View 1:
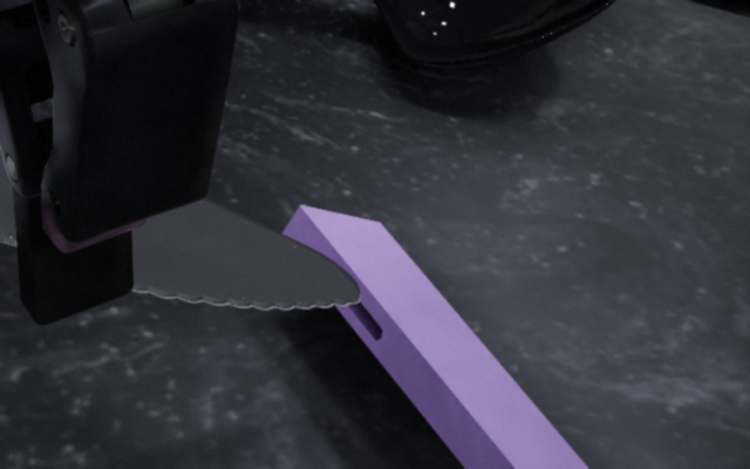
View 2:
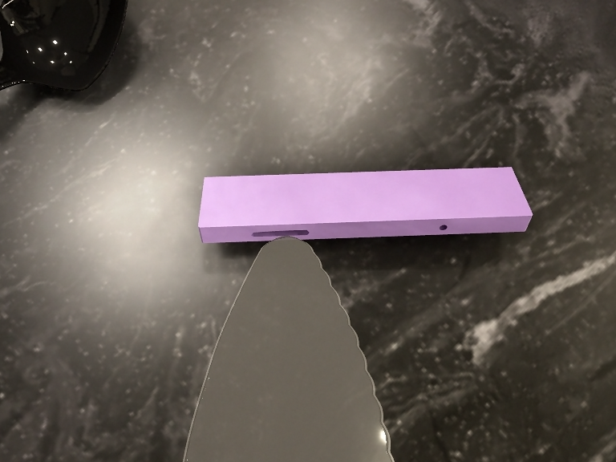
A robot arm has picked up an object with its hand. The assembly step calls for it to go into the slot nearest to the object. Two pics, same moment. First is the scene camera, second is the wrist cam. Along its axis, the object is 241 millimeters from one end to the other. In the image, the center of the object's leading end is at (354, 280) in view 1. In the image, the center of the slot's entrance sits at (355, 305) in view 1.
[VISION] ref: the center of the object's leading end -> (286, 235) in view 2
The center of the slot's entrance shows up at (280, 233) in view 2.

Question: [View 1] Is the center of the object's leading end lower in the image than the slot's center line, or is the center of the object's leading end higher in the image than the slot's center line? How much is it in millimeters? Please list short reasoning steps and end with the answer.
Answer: Leading end at (354, 280), slot at (355, 305)
Gap along the axis ≈ 8.7 mm
Pushed straight in, it lands at (379, 285)
Its miss has a component of 24.3 px toward the top of the picture
Scale that way ≈ 4.16 px/mm
Offset = 24.3 / 4.16 = 5.8 mm
=> Higher, 5.8 mm
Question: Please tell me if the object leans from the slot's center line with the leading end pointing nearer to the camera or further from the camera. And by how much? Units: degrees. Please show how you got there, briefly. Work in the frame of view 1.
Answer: If it were straight, the object would be seen about 44° from end-on
It's seen about 44° from end-on
Its rear end leans 44 - 44 = 0°
=> 0°
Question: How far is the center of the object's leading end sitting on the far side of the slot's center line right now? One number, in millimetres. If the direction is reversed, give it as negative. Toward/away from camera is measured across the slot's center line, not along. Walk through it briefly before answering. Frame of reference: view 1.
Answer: View 1: leading end at (354, 280), slot at (355, 305)
View 2: leading end at (286, 235), slot at (280, 233)
Let g be the gap along the axis, d the offset away from view 1's camera, and s the offset downward in view 1
s ≈ -5.8 mm
In view 1 it looks 1.2 mm out along the axis: 0.69 g + 0.72 d + 0.01 s = 1.2
In view 2 it looks 2.2 mm across the axis (right is positive): -0.83 d + 0.55 s = 2.2
Solving: g = 8.6 mm, d = -6.5 mm
=> -6.5
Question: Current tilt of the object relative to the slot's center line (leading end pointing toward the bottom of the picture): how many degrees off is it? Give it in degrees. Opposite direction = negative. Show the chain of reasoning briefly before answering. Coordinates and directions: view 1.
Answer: Leading end at (354, 280)
50 mm back along its center line: (200, 251)
If it were straight, that would be at (201, 251)
The difference has a component of 0.7 px toward the bottom of the picture
At about 4.52 px/mm, that's 0.7 / 4.52 = 0.2 mm
Its rear end leans asin(0.2 / 50) = 0° that way
=> 0
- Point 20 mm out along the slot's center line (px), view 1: (297, 295)
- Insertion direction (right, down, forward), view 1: [0.67, 0.14, 0.73]
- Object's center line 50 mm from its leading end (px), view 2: (287, 349)
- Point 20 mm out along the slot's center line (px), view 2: (280, 271)
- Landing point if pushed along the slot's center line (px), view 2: (285, 219)
